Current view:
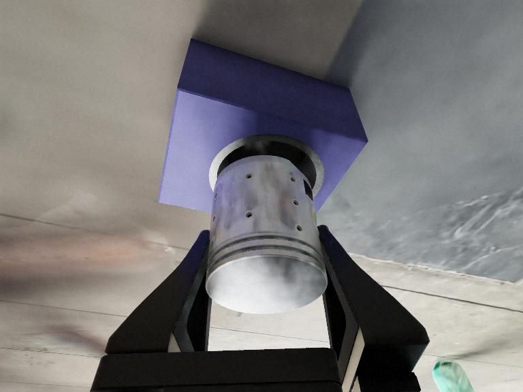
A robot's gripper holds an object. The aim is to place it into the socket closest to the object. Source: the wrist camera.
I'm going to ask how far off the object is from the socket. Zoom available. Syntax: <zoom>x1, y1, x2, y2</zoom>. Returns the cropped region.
<zoom>150, 70, 400, 320</zoom>
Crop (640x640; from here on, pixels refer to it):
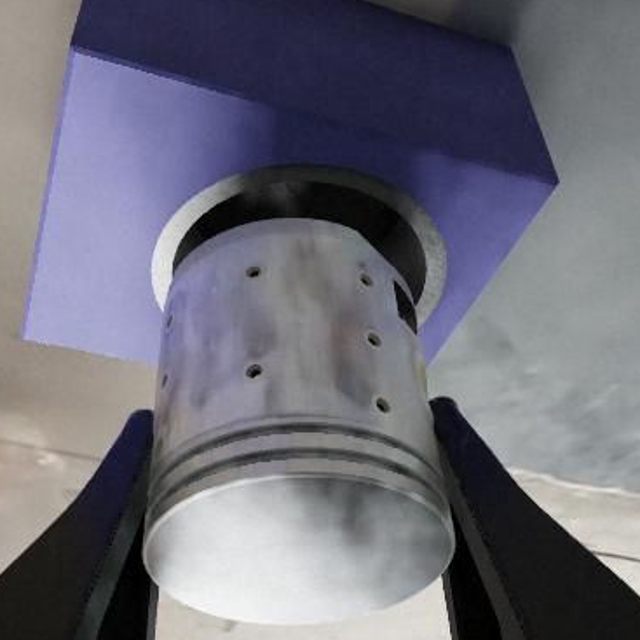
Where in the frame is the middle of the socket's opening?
[299, 281]
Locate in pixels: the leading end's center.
[288, 312]
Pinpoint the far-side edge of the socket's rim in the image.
[301, 362]
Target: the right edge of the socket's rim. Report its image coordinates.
[426, 277]
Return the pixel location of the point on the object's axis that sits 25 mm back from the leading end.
[292, 404]
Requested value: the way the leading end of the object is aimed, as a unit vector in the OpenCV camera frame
[-0.03, -0.74, 0.68]
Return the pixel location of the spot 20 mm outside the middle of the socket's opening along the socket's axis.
[302, 352]
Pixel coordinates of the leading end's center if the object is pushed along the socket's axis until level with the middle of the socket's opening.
[288, 300]
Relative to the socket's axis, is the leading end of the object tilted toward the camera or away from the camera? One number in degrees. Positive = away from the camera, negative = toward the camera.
0
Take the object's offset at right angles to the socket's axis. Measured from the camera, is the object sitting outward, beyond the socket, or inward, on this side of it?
Outward
